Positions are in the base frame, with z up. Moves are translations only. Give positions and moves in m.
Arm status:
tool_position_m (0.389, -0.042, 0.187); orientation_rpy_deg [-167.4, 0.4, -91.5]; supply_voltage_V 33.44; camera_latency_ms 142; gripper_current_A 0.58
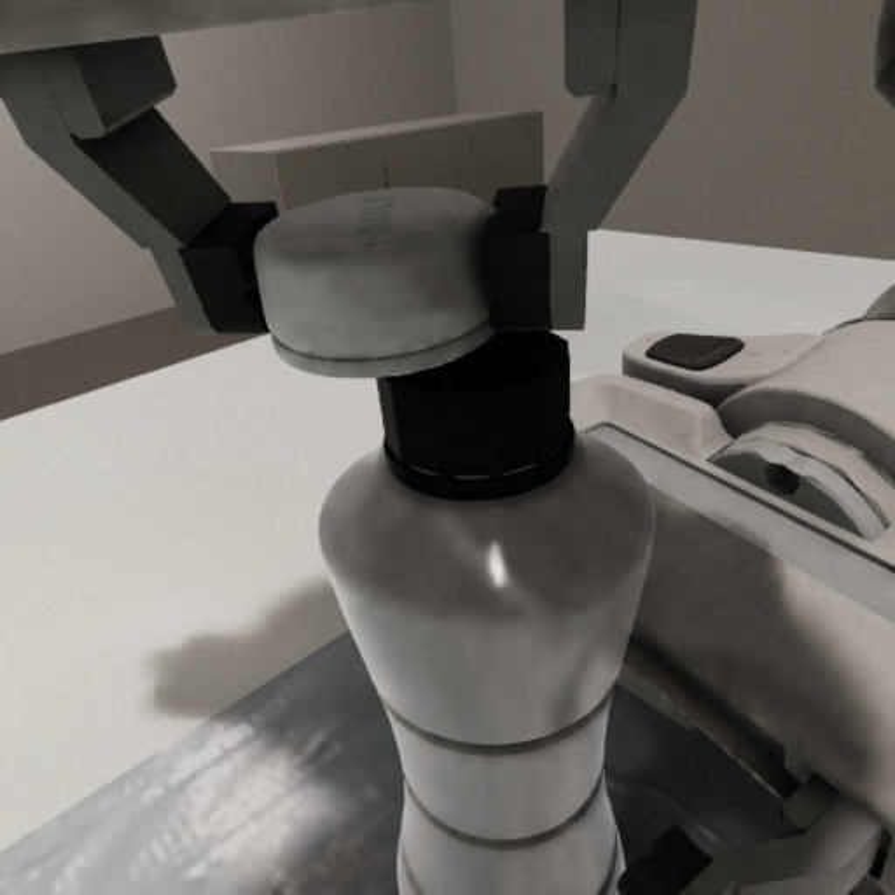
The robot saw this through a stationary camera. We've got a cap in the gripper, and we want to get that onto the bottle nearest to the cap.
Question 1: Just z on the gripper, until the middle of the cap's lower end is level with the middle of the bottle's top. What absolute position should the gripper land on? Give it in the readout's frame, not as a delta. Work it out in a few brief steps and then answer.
Now at (0.389, -0.042, 0.187)
Move by (0.000, 0.000, -0.006)
x: 0.389 + 0.000 = 0.389
y: -0.042 + 0.000 = -0.042
z: 0.187 - 0.006 = 0.181
Final answer: (0.389, -0.042, 0.181)
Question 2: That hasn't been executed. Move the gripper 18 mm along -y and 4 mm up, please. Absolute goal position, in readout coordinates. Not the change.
(0.389, -0.060, 0.191)
